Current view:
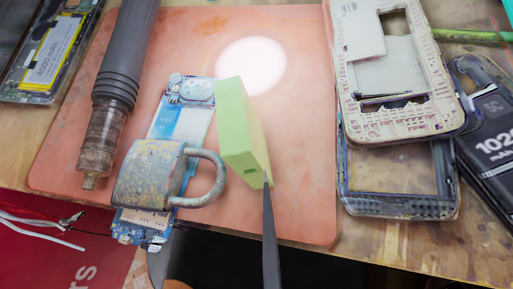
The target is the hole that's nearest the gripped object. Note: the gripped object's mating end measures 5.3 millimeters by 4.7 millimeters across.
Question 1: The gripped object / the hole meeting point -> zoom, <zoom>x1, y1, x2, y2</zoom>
<zoom>210, 120, 310, 220</zoom>
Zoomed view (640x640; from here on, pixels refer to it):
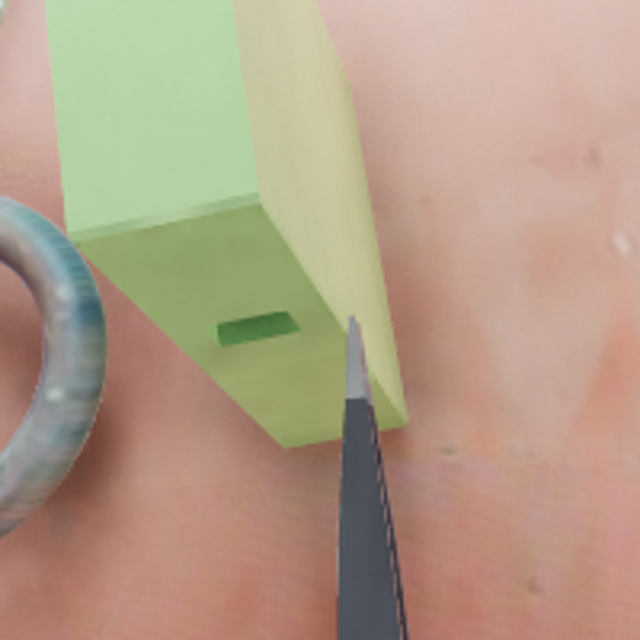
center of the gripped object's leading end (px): (354, 320)
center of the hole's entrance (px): (252, 329)
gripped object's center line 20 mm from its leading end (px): (368, 566)
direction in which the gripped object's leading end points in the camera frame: [-0.04, -0.92, 0.40]
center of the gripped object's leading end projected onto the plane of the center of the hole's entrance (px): (352, 308)
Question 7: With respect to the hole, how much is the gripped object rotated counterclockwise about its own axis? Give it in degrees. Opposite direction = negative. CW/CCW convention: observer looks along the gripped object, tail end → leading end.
3
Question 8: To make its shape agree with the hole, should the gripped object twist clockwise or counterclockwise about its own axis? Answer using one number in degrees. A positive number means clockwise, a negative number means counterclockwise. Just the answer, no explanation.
3
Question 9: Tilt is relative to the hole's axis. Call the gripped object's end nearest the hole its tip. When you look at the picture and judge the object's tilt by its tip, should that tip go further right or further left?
The tip should go further left.
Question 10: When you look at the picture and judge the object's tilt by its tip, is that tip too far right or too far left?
The tip is too far right.
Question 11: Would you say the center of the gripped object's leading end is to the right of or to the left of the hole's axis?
right
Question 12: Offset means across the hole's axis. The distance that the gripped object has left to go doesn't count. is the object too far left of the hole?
no
